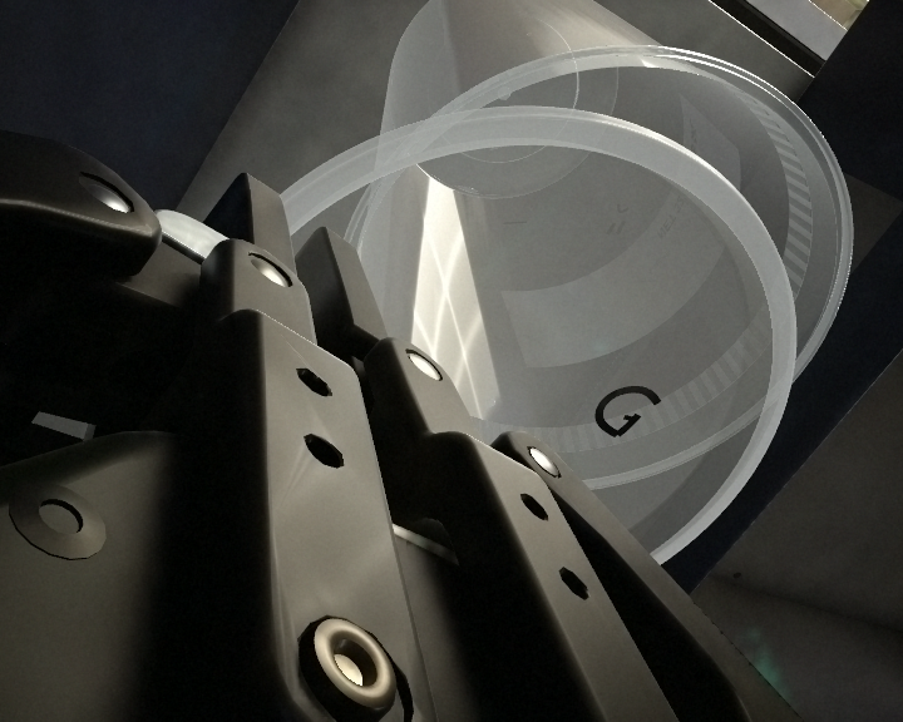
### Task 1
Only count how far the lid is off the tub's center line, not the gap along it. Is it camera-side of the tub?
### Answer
Yes.

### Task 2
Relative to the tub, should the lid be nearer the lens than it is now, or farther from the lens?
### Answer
Farther

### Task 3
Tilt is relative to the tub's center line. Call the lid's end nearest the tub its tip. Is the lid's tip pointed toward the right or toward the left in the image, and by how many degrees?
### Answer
Toward the left, 4.7°

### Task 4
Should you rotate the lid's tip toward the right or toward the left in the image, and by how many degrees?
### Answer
Toward the right, 4.7°

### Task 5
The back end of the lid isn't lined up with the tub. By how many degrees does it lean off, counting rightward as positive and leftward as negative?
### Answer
+4.7°

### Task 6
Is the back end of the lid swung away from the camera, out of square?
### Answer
No

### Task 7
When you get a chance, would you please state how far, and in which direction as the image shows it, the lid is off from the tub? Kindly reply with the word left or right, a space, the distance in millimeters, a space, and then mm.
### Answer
left 26 mm

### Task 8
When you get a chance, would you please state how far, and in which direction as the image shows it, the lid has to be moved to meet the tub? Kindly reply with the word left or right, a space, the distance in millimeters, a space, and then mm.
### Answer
right 26 mm

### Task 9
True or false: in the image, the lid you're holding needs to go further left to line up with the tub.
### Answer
False
